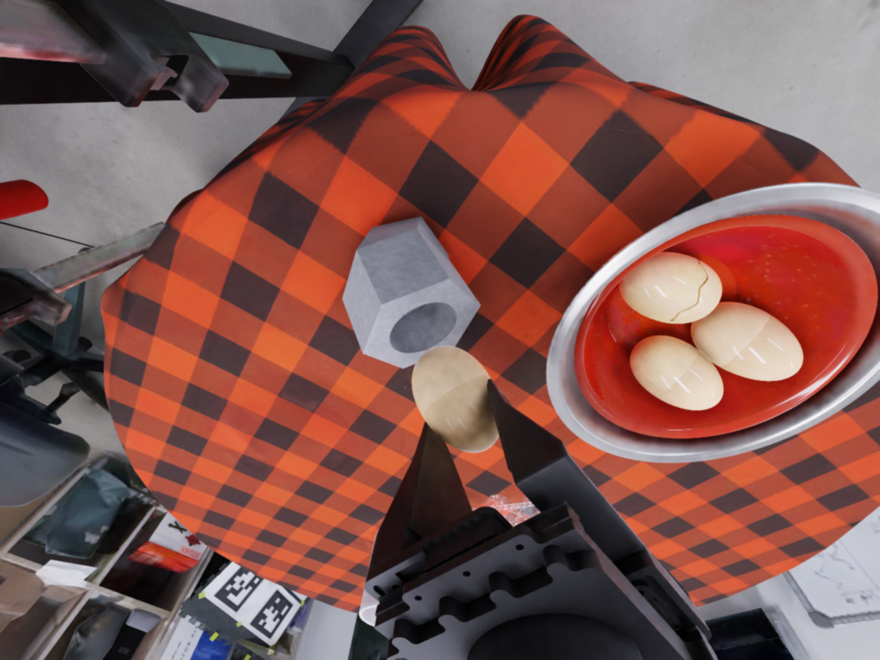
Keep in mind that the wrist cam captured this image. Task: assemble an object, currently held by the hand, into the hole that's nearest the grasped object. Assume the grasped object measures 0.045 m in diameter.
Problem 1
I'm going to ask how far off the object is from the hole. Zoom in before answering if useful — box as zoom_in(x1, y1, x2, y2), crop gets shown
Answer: zoom_in(300, 220, 560, 480)
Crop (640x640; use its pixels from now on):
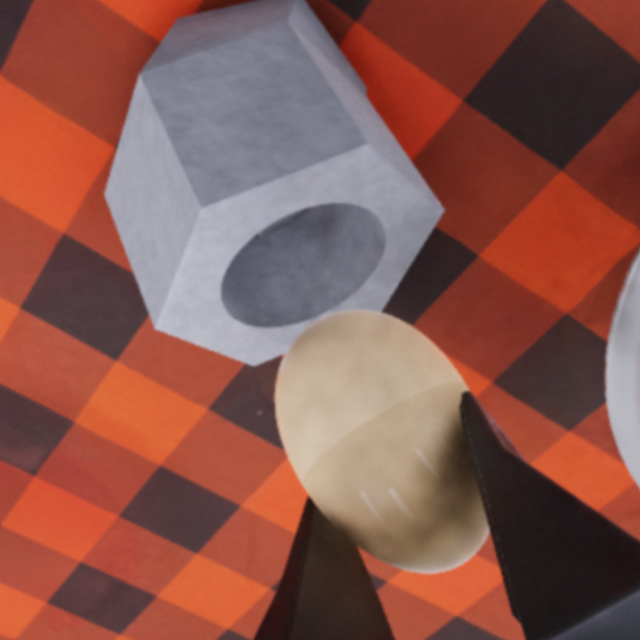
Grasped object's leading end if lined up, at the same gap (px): (330, 316)
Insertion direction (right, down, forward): [-0.41, -0.72, 0.56]
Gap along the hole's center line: 16 mm
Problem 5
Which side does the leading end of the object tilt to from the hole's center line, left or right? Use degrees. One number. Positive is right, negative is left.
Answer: -4
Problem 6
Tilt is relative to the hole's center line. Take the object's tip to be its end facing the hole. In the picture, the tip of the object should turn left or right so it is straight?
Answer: right
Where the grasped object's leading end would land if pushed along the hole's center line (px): (291, 277)
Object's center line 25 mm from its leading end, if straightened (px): (358, 406)
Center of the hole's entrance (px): (305, 269)
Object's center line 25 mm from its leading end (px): (369, 410)
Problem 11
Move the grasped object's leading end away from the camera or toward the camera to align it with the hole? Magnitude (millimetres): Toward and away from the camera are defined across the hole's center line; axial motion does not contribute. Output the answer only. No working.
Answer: 0 mm
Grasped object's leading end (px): (316, 325)
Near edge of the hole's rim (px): (280, 218)
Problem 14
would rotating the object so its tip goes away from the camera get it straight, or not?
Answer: yes
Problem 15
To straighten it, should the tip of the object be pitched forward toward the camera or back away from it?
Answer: The tip should be pitched back away from the camera.
